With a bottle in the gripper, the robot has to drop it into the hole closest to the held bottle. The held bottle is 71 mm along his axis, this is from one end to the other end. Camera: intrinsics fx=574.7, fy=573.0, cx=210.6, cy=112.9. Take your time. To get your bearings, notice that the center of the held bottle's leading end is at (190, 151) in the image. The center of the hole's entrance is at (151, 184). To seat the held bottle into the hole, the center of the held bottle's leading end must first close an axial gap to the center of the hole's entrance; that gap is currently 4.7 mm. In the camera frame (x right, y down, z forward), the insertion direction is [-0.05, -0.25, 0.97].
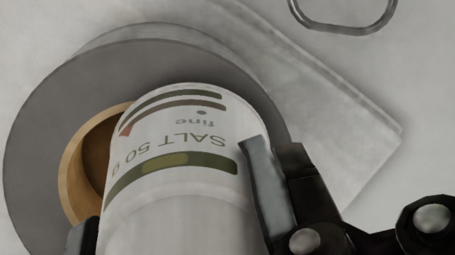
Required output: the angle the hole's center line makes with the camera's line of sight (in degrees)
22

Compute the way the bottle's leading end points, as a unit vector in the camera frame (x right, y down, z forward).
[-0.04, -0.40, 0.92]

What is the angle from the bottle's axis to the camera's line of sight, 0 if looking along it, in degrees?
27

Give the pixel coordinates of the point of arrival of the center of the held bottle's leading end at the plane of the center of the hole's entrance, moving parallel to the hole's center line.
(190, 146)

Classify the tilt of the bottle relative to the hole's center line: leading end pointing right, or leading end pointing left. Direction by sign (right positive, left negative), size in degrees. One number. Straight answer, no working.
0

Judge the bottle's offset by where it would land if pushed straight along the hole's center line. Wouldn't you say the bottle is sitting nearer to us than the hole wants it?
Yes

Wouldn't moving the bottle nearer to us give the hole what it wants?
No

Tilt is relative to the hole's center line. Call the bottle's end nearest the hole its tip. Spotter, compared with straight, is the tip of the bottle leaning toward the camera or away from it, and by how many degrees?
Toward the camera, 9°

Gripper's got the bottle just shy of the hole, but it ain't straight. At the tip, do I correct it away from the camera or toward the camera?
Away

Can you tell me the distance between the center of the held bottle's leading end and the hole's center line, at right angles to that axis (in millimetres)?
16.8
